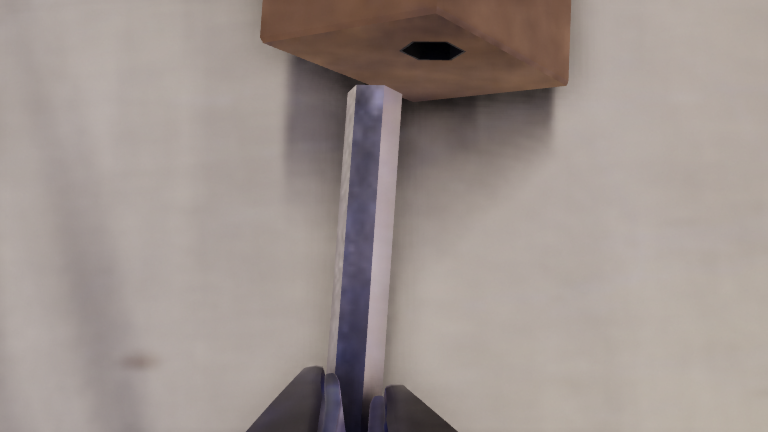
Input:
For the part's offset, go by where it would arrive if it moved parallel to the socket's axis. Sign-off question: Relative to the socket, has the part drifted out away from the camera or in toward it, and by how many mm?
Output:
In toward the camera, 4 mm
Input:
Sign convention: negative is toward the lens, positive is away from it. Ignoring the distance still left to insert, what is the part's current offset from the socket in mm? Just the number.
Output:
-4
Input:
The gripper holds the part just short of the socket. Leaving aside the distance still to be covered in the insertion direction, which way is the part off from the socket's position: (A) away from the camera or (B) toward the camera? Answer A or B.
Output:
B
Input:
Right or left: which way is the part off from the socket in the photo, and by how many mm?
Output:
Left, 6 mm
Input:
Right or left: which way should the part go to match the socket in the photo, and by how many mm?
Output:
Right, 6 mm
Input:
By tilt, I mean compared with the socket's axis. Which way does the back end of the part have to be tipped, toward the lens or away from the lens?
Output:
Away from the lens
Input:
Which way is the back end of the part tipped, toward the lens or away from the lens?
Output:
Toward the lens
